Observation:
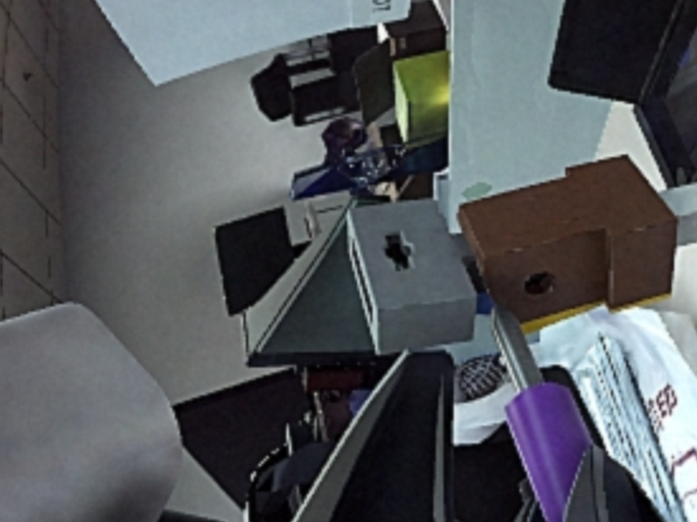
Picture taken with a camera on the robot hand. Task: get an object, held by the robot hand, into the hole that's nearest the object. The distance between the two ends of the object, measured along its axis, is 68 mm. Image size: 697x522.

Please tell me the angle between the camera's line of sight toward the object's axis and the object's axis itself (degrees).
51
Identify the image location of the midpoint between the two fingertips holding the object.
(583, 486)
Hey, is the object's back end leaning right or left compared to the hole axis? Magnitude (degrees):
1° left
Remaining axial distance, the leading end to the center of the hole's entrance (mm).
4.3 mm
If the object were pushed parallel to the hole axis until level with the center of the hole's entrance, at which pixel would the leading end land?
(492, 297)
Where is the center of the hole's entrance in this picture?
(539, 285)
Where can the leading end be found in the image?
(497, 308)
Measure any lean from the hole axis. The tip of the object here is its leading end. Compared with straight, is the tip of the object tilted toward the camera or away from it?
The tip is tilted 4° toward the camera.
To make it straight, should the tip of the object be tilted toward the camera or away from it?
The tip should be tilted 4° away from the camera.
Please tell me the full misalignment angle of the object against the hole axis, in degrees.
4
